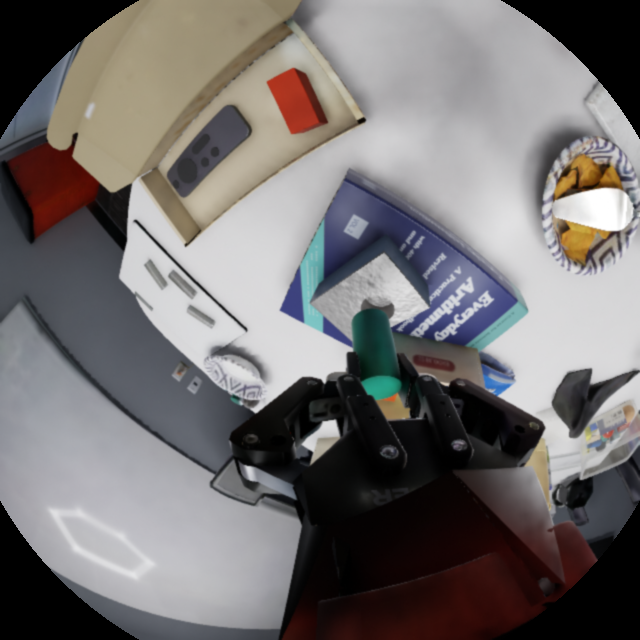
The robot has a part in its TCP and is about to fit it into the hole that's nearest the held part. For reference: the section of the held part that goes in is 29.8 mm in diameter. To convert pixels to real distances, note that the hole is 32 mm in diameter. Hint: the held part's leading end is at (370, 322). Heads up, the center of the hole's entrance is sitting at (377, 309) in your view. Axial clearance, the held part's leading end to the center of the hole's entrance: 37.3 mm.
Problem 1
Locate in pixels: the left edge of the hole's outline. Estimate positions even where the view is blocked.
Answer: (360, 306)
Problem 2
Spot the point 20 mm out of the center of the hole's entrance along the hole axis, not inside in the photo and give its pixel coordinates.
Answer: (375, 323)
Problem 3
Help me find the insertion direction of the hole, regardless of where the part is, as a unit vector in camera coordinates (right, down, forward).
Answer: [0.26, -0.67, 0.70]
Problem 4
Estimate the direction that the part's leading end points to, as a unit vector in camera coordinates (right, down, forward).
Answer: [0.04, -0.68, 0.73]
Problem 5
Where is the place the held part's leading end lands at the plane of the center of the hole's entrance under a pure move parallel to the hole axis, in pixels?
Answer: (375, 294)
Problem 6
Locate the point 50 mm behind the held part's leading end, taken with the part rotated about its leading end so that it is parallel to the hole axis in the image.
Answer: (360, 374)
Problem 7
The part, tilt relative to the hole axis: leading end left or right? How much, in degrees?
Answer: Left, 13 deg
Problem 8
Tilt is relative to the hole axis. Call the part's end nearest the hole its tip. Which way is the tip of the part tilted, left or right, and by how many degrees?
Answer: Left, 13 degrees
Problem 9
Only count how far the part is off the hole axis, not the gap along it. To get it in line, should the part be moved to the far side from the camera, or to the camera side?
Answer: To the far side from the camera, 16.8 mm.
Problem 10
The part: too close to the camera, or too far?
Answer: Too close
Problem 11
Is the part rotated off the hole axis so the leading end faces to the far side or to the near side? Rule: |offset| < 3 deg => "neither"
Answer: neither
